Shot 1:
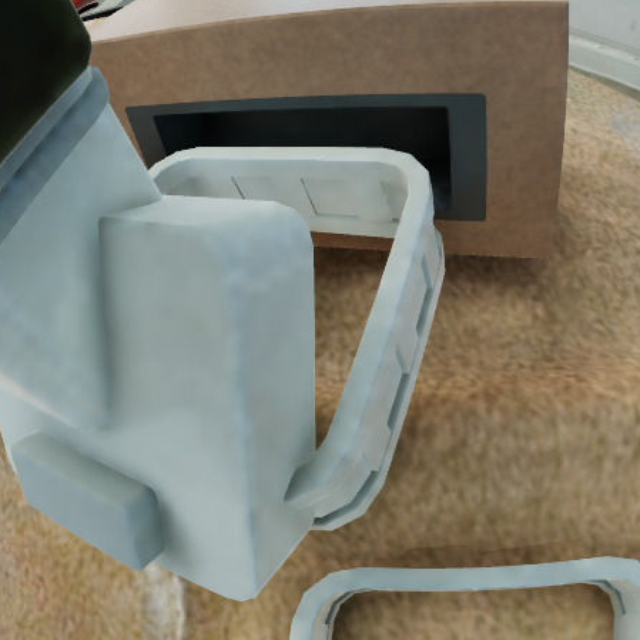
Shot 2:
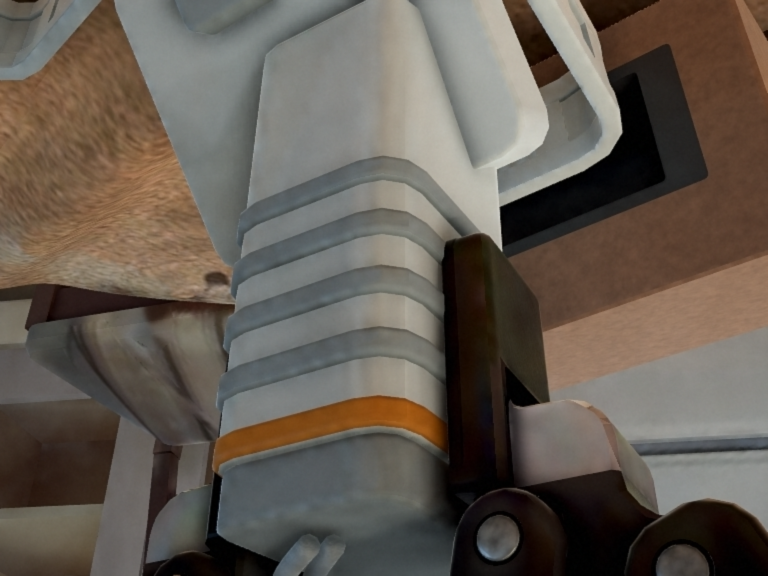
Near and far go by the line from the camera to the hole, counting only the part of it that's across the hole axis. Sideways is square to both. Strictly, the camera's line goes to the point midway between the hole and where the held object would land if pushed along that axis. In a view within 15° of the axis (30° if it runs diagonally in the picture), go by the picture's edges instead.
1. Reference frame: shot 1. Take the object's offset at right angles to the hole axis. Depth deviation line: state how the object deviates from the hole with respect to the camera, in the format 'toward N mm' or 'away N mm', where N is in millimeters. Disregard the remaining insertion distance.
away 2.3 mm

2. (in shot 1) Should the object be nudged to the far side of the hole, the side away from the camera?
No

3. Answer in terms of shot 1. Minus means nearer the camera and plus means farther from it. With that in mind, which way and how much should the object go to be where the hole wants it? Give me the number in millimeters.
-2.3 mm

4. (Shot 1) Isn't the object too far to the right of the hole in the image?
Yes

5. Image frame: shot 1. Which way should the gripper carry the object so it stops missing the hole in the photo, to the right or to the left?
It should carry it to the left.

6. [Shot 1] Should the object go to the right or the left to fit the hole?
It should go to the left.

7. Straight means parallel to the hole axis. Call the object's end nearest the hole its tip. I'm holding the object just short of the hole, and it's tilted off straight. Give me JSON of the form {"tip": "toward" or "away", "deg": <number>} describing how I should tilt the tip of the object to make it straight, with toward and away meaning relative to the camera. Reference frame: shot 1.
{"tip": "away", "deg": 12}

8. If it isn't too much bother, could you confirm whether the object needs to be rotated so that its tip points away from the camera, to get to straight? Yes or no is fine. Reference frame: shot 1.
Yes

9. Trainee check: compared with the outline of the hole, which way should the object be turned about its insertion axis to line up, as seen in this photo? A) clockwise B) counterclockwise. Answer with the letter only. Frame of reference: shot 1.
A

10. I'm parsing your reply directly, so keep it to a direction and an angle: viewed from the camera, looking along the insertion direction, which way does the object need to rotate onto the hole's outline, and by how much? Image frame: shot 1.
clockwise 4°
